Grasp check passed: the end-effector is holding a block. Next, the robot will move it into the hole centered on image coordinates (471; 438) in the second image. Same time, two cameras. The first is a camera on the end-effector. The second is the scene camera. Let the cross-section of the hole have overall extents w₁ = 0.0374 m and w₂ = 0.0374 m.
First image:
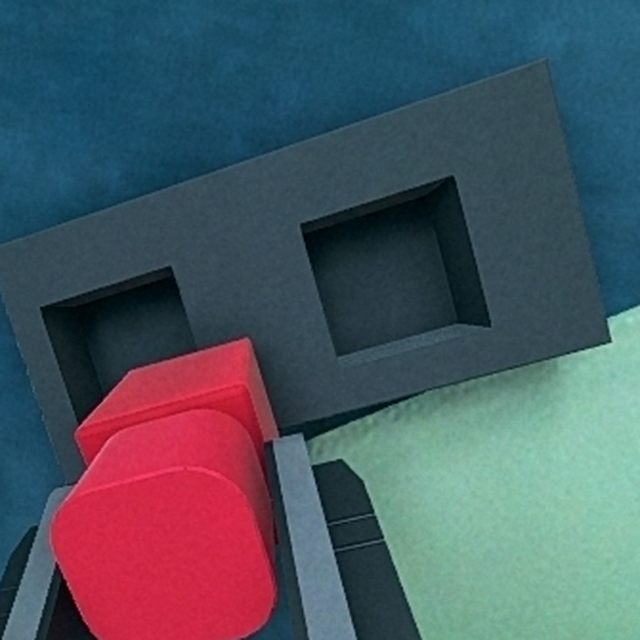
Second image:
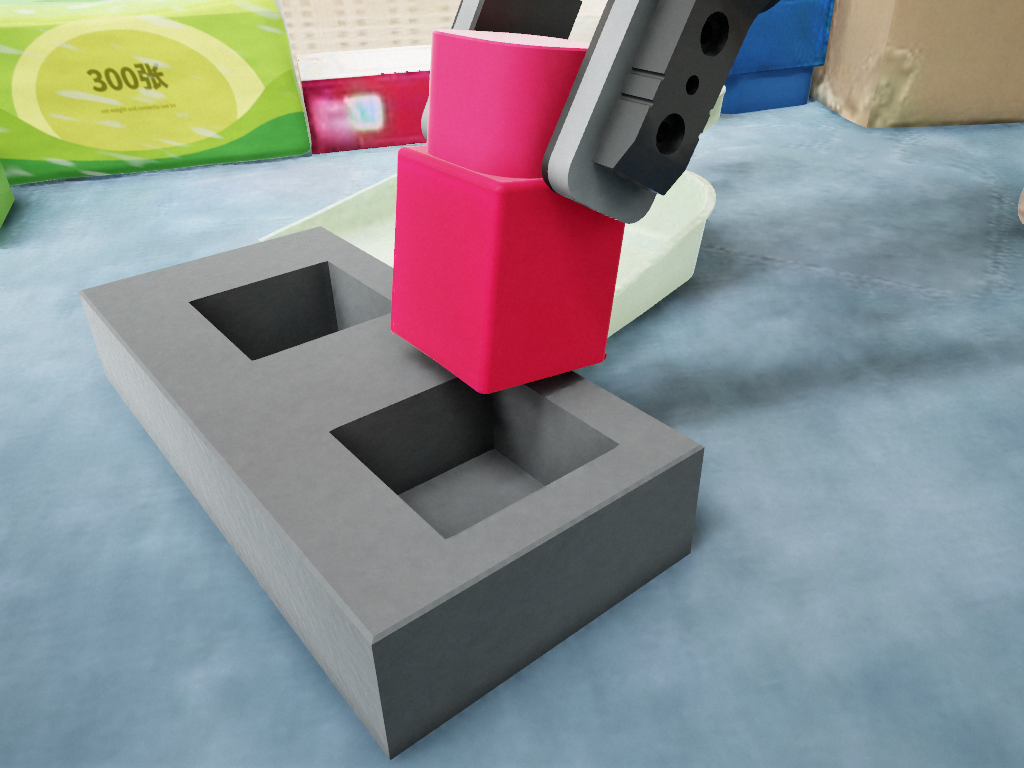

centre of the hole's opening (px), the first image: (126, 355)
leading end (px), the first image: (207, 411)
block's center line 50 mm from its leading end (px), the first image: (173, 534)
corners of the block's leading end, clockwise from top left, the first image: (127, 371), (249, 336), (284, 451), (168, 480)
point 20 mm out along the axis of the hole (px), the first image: (96, 365)
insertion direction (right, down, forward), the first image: [0.10, -0.12, 0.99]
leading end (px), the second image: (497, 347)
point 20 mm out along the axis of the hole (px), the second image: (466, 339)
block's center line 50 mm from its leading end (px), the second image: (521, 87)
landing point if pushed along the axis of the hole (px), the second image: (497, 364)
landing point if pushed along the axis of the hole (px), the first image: (209, 408)
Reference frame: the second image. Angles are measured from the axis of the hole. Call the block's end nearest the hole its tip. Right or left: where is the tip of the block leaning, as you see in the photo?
left
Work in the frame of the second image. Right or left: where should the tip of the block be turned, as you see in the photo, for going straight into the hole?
right
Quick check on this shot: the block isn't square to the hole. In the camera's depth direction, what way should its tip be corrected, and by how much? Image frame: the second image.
Away from the camera, 5°
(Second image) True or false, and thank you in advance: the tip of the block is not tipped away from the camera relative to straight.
True
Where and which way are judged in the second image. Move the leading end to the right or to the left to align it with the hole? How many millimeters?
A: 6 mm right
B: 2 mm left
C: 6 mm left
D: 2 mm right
C
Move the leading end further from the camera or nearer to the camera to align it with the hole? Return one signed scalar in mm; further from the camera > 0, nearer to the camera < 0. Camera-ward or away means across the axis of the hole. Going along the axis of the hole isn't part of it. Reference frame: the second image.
-25
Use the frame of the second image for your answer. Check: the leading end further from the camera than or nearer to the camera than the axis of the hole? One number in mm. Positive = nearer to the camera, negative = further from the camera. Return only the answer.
-25
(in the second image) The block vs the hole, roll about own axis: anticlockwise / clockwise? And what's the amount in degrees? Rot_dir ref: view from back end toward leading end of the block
0°
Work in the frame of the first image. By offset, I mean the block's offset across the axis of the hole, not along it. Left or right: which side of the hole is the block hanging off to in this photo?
right
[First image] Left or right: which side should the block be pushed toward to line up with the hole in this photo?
left
